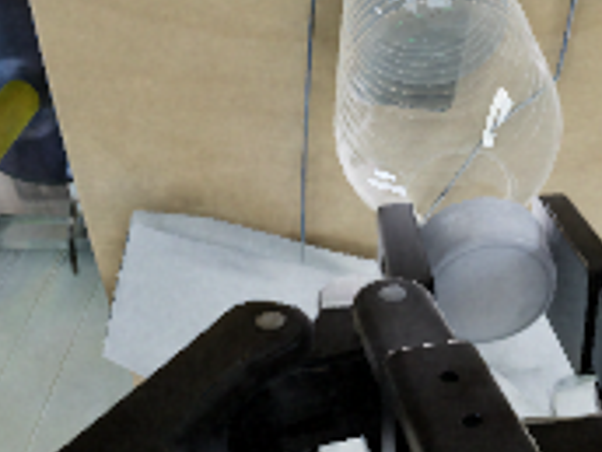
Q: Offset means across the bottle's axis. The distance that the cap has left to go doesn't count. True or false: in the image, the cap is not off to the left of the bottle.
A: True

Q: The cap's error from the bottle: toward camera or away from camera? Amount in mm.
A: Toward camera, 7 mm.

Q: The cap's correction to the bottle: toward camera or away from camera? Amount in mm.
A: Away from camera, 7 mm.

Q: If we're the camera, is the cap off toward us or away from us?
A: toward us
